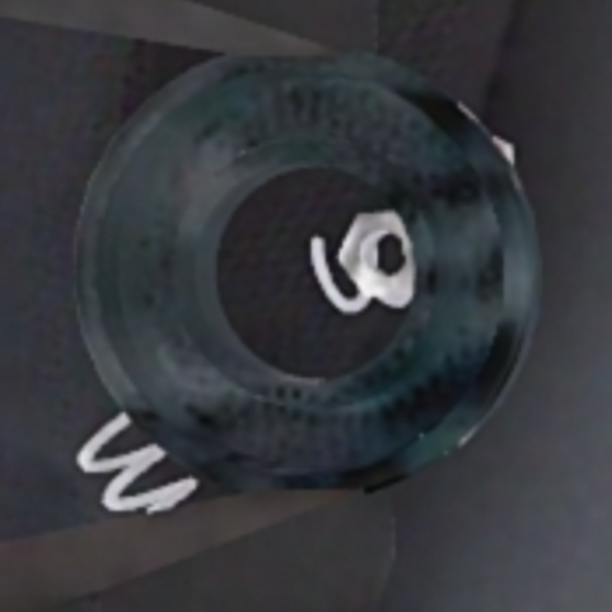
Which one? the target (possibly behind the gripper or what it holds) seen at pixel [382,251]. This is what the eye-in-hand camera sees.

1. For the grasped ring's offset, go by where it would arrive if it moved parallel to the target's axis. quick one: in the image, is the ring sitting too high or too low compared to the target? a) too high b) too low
b

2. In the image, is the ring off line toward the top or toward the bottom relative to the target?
Toward the bottom

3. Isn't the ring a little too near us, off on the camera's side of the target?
No

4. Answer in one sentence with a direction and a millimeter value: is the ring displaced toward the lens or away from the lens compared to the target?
It is displaced 5 mm away from the lens.
